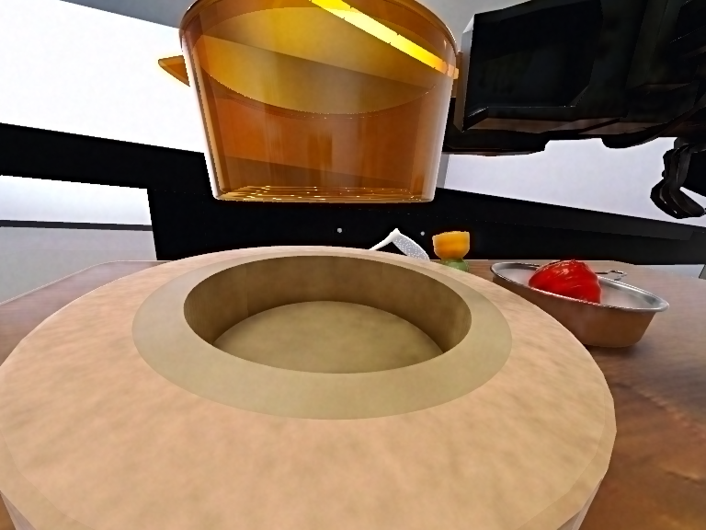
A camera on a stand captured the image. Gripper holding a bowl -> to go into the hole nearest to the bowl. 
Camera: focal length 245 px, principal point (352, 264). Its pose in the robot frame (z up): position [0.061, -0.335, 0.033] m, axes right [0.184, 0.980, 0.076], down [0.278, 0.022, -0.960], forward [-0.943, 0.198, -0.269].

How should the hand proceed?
Swing the bowl's rear end 3.7° right, pivoting on its lower end. Shift the bowl 4 mm right and 23 mm closer to the camera. Then slide it straight in.
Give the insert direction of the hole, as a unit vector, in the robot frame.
[0.00, 0.00, -1.00]
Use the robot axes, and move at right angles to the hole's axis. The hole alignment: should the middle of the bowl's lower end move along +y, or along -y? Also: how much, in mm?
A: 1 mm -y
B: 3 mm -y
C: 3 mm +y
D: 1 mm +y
D
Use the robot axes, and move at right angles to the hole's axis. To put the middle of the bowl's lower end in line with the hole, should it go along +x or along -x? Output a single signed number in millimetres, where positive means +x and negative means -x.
23
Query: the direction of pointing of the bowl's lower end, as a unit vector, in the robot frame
[0.00, 0.06, -1.00]
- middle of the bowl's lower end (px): (328, 199)
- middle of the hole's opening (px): (335, 285)
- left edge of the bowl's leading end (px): (224, 198)
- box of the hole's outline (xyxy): [184, 255, 471, 373]
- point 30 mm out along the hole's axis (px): (340, 191)
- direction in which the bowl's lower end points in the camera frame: [-0.01, 0.96, 0.28]
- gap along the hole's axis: 27 mm
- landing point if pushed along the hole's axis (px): (325, 266)
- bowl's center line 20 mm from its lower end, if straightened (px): (330, 143)
